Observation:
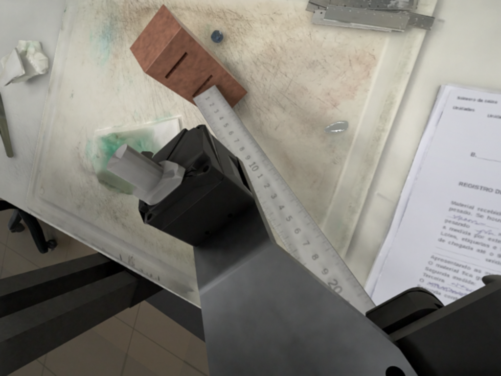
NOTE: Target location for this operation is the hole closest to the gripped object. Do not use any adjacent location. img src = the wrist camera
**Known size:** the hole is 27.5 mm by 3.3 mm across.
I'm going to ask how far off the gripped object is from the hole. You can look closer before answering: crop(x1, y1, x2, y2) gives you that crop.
crop(180, 50, 280, 150)
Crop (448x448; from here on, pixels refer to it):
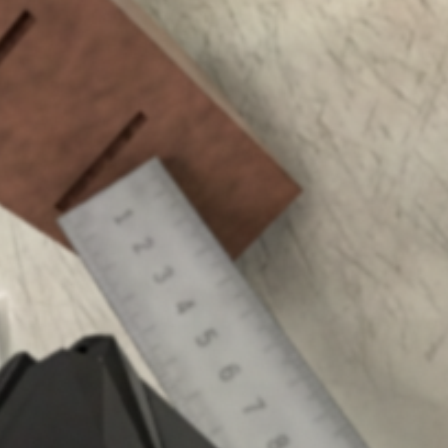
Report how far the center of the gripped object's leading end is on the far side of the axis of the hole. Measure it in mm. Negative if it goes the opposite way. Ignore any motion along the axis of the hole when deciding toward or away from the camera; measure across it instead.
0.2
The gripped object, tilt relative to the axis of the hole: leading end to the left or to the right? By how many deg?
Right, 1.3 degrees
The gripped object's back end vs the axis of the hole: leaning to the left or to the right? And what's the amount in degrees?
Left, 1.3 degrees
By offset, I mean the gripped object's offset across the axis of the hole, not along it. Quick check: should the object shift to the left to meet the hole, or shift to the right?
It should shift to the right.
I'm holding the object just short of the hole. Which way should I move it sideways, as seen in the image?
Right.
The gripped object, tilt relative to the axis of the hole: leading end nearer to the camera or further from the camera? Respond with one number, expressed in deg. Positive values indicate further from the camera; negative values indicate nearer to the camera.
4.8
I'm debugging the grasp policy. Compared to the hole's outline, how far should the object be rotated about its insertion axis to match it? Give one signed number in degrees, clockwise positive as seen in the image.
-18.4°
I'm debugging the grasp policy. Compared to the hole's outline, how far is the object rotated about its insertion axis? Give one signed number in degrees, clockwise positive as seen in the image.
18.4°
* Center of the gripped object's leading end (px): (106, 189)
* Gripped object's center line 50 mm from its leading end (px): (208, 338)
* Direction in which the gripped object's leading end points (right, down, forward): [-0.47, -0.75, 0.47]
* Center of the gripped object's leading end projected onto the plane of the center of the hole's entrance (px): (92, 170)
